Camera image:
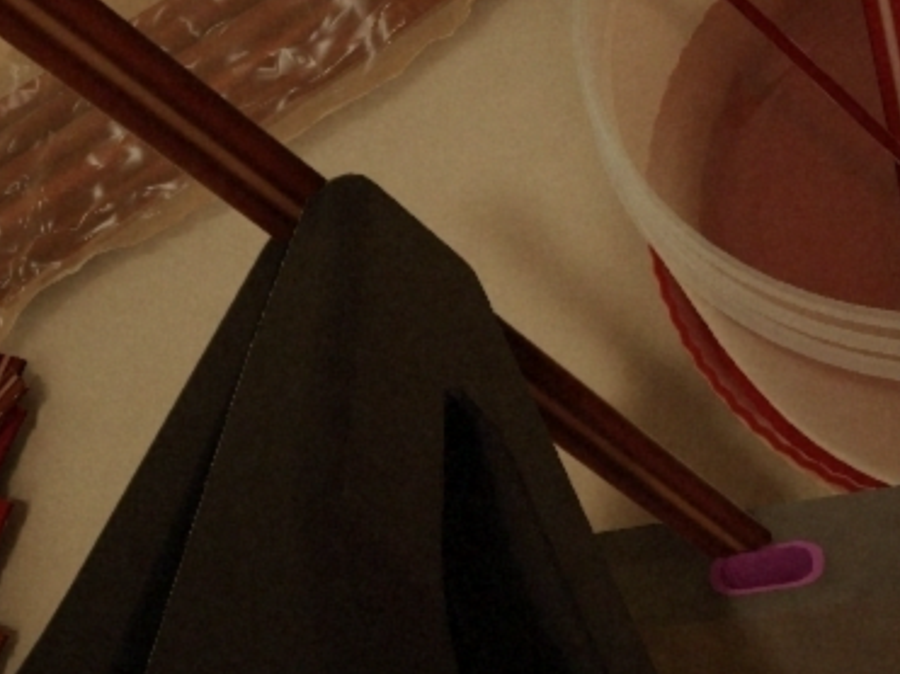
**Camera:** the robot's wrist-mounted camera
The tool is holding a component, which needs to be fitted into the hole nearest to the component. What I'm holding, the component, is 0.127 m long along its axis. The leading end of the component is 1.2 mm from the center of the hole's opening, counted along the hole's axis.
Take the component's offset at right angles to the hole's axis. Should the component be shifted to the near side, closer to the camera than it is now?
Yes

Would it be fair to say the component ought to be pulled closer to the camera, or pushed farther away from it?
pulled

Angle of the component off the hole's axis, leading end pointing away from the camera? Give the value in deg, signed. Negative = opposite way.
6

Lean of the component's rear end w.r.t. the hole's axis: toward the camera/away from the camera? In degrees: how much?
toward, 6 degrees

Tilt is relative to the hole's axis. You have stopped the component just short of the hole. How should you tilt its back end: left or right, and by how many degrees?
Right, 14°

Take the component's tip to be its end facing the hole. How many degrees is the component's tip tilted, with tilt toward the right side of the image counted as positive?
14°

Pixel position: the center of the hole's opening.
(766, 567)

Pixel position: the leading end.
(738, 543)

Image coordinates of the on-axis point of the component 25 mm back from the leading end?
(588, 429)

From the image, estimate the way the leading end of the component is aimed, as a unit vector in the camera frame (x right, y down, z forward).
[0.58, 0.49, 0.65]

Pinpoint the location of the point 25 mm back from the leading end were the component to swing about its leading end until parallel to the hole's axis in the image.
(644, 362)

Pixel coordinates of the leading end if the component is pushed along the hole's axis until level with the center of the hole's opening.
(742, 551)

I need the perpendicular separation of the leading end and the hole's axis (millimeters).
2.8 mm
